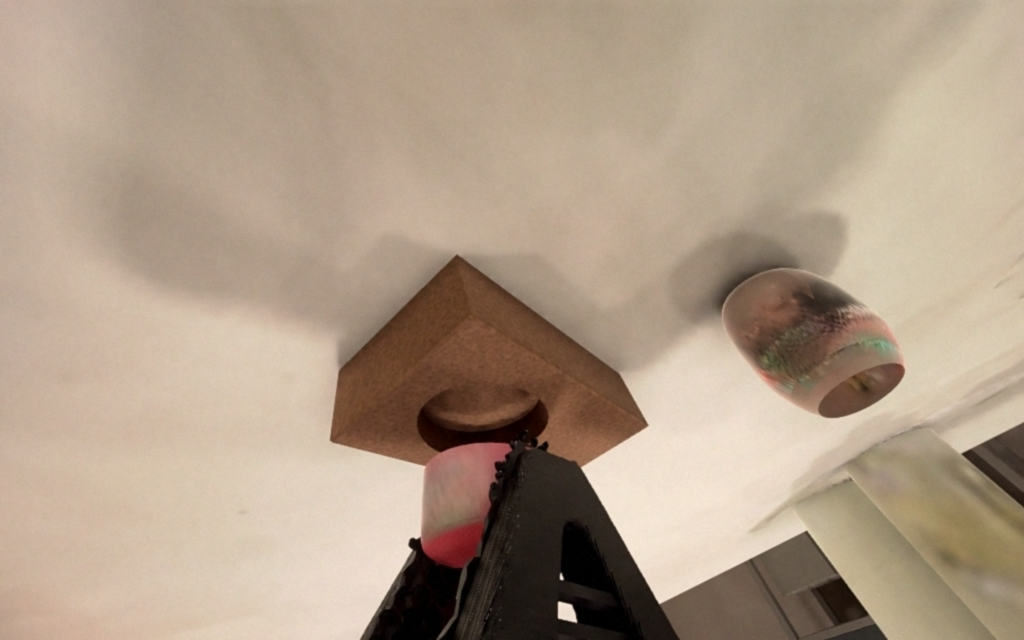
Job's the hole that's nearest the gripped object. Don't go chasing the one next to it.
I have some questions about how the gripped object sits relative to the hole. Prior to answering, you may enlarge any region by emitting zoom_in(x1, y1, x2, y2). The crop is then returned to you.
zoom_in(280, 280, 560, 560)
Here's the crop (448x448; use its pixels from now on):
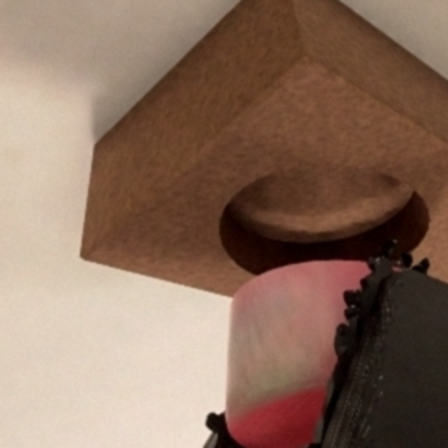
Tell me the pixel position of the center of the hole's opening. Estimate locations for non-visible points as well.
(327, 231)
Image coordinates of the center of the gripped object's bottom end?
(344, 317)
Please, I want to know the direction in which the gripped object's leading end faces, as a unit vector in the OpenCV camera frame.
[-0.13, -0.68, 0.72]
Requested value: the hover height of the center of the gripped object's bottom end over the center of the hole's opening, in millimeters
13
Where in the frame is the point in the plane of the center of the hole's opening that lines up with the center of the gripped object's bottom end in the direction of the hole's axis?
(326, 233)
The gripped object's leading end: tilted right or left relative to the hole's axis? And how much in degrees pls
6° right
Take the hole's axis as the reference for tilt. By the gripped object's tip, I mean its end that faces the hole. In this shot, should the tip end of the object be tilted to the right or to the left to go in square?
It should be tilted to the left.
